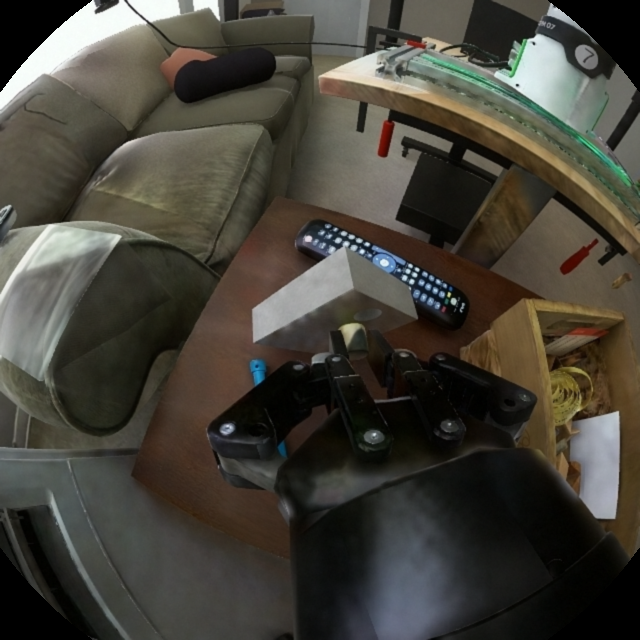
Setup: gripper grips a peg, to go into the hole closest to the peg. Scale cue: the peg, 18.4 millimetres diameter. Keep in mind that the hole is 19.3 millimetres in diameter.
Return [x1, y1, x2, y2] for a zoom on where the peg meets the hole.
[290, 280, 400, 390]
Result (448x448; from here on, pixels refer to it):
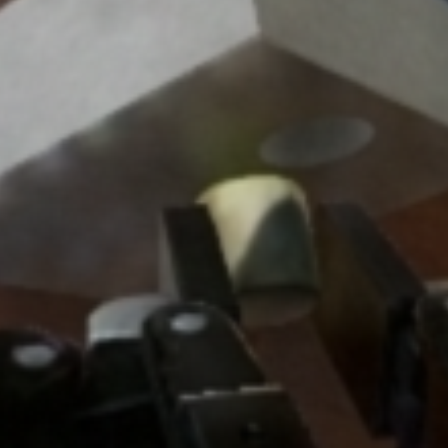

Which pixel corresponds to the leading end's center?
[248, 198]

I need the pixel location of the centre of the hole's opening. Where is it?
[316, 142]

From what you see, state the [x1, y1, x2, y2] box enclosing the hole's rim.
[258, 117, 373, 166]

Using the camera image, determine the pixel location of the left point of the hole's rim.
[258, 153]

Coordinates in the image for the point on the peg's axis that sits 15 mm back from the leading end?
[260, 282]

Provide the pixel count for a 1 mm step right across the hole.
6.0

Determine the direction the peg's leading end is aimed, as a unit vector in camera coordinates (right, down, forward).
[-0.08, -0.87, 0.48]

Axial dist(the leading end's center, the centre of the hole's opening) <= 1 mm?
No

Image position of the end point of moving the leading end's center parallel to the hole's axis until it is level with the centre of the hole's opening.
[242, 162]

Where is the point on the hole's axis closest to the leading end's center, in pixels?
[323, 179]

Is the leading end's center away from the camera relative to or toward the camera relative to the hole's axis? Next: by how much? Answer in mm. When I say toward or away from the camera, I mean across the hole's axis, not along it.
Away, 2.2 mm

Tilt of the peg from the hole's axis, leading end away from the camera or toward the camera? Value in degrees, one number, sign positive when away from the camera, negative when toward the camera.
6

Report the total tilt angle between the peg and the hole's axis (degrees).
7°
